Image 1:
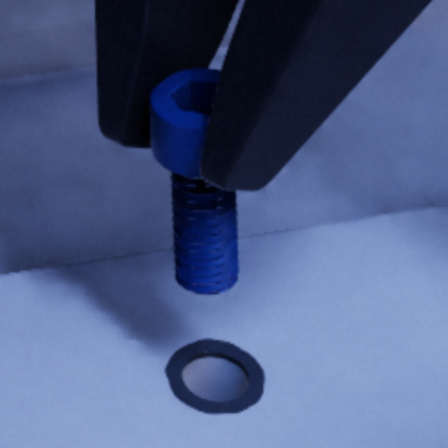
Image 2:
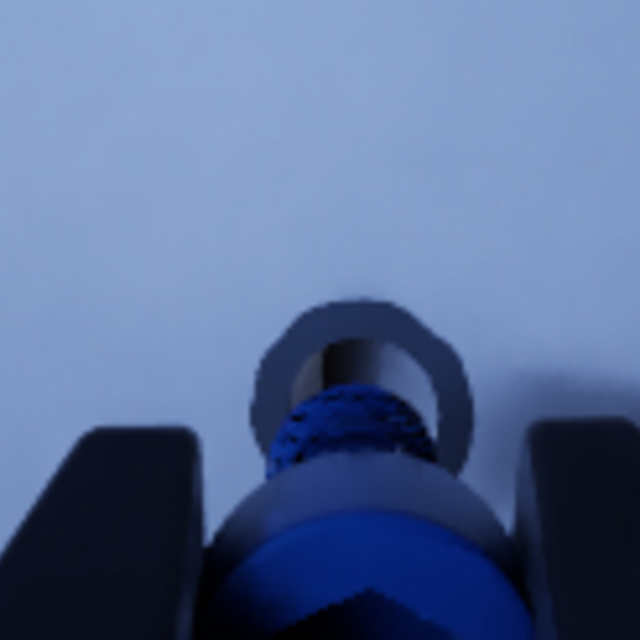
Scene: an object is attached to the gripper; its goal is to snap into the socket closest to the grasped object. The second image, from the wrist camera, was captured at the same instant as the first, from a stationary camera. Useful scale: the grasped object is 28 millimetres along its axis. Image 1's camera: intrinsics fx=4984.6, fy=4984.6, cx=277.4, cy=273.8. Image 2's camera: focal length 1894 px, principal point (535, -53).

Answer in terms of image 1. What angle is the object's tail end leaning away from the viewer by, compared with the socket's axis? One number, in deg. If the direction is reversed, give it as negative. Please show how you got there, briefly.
Leading end at (207, 277)
20 mm back along its center line: (202, 150)
If it were straight, that would be at (228, 163)
The difference has a component of 10.3 px away from the viewer
At about 5.5 px/mm, that's 10.3 / 5.5 = 1.9 mm
Its tail end leans asin(1.9 / 20) = 5° that way, so its leading end points toward the viewer
Answer: +5

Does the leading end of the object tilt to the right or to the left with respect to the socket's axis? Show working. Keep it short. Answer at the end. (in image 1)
Leading end at (207, 277)
20 mm back along its center line: (202, 150)
If it were straight, that would be at (228, 163)
The difference has a component of 28.3 px to the left
At about 8.09 px/mm, that's 28.3 / 8.09 = 3.5 mm
Its tail end leans asin(3.5 / 20) = 10° that way, so its leading end points to the right
Answer: right

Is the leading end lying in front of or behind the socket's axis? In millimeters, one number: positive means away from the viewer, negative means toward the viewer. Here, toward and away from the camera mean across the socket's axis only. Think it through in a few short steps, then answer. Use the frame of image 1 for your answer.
Image 1: leading end at (207, 277), socket at (215, 376)
Image 2: leading end at (352, 464), socket at (362, 413)
Let g be the gap along the axis, d the offset away from image 1's camera, and s the offset to the right in image 1
s ≈ -3.5 mm
In image 1 it looks 12.1 mm out along the axis: 0.7 g + 0.71 d = 12.1
In image 2 it looks 1.0 mm across the axis (right is positive): 0.91 d - 0.42 s = 1.0
Solving: g = 17.8 mm, d = -0.5 mm
Answer: -0.5
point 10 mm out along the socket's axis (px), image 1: (226, 322)
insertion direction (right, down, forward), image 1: [-0.14, 0.70, 0.70]
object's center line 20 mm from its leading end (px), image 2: (359, 611)
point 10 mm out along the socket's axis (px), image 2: (327, 462)
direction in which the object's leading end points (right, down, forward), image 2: [-0.11, -0.01, 0.99]
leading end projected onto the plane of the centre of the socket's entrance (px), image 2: (409, 377)
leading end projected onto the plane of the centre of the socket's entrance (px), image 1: (188, 374)
